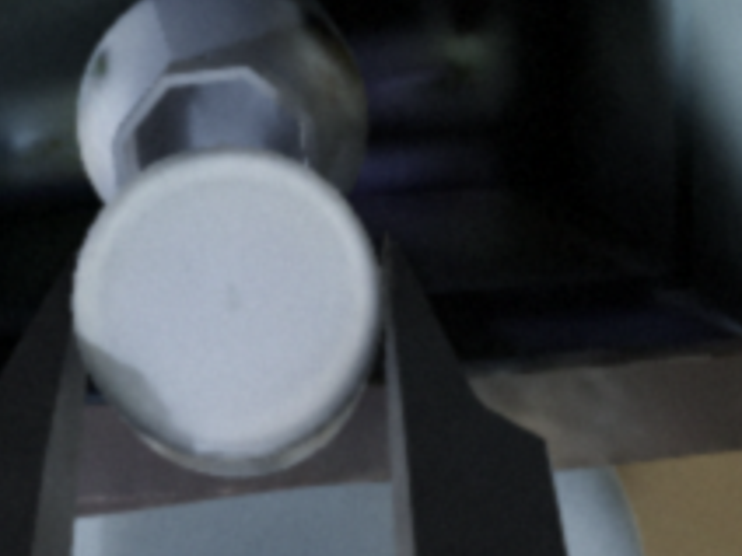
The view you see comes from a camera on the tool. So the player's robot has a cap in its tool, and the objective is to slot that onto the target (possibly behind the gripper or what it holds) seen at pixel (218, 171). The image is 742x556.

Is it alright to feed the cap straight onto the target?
Not yet. Swing the cap's tail end 28° down in the image, pivoting on its leading end. Shift the cap 2 mm left and 15 mm up in the image. Then slide it straight on.
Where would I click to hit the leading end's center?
[235, 329]
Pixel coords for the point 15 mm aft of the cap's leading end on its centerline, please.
[233, 305]
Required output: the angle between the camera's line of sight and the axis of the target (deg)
12°
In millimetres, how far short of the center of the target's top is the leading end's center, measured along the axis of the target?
Hard to tell from nearly end-on: roughly 12 to 30 mm. A side view would help.
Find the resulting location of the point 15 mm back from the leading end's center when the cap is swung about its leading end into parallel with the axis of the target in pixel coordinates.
[233, 376]
